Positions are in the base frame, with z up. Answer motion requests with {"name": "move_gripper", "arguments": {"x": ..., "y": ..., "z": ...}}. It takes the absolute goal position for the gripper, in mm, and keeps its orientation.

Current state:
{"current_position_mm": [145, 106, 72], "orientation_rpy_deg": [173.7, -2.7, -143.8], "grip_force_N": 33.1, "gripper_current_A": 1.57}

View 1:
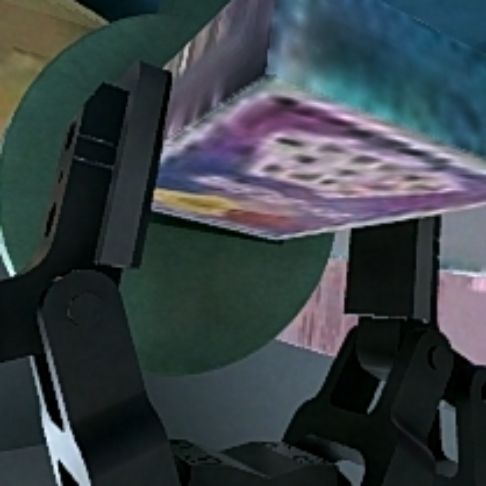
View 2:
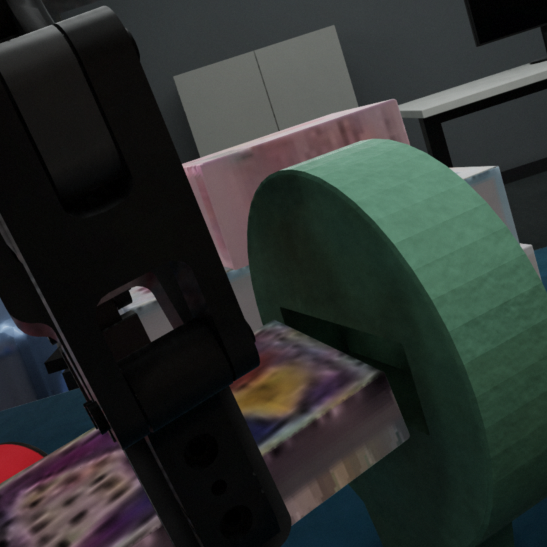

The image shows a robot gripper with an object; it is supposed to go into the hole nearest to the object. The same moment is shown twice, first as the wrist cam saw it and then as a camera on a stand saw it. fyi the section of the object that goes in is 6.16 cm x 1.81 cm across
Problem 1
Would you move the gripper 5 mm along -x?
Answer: {"name": "move_gripper", "arguments": {"x": 140, "y": 106, "z": 72}}
